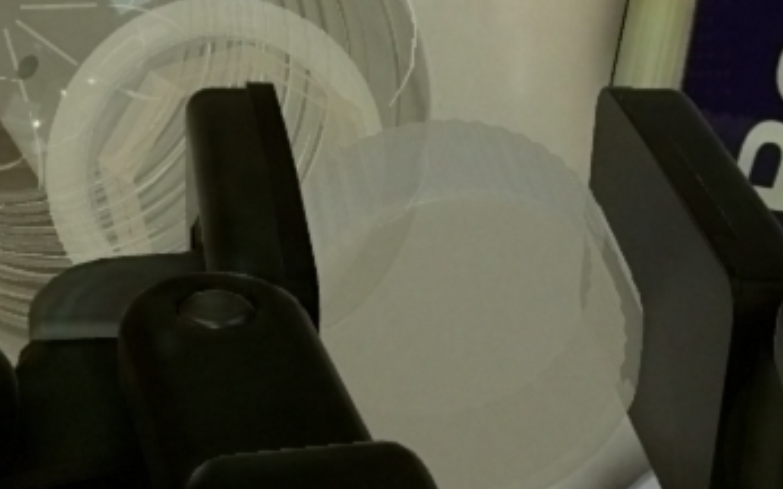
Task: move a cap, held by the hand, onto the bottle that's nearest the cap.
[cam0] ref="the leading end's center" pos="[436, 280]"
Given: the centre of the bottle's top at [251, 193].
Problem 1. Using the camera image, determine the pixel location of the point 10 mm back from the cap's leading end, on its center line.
[455, 339]
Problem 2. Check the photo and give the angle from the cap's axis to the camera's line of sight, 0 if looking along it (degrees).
29°
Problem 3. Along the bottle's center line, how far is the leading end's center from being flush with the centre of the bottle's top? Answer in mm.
11.4 mm
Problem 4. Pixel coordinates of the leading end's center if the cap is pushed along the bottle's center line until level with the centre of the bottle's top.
[394, 252]
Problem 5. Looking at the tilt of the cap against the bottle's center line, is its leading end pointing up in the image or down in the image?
Up
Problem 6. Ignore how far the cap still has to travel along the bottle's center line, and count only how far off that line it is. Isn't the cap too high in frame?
No
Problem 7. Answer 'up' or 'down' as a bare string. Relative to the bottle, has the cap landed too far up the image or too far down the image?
down
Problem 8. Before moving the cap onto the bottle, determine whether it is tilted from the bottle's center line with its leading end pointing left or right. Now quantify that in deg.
Right, 10°
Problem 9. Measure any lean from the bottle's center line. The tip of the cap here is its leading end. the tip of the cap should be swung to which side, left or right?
left
